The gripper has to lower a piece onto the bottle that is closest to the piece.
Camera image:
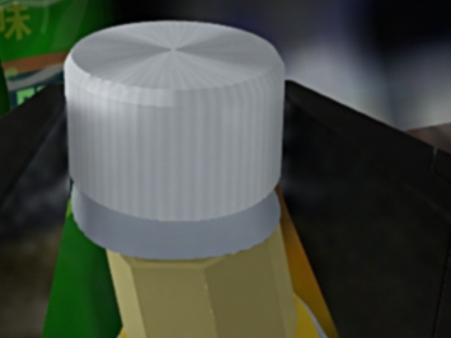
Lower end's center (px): x=173, y=191
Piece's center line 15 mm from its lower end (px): x=173, y=112
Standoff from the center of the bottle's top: 6 mm
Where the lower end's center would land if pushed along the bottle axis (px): x=179, y=220
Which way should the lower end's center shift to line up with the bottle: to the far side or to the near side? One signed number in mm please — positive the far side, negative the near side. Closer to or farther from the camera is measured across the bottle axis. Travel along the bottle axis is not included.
0
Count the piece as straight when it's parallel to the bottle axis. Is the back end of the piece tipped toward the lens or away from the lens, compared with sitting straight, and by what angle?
Toward the lens, 7°
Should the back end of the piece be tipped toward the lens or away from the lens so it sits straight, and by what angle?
Away from the lens, 7°
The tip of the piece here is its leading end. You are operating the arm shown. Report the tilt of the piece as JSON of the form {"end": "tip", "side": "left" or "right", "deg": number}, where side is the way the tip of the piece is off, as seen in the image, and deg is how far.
{"end": "tip", "side": "left", "deg": 11}
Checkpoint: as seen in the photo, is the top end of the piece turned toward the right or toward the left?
right
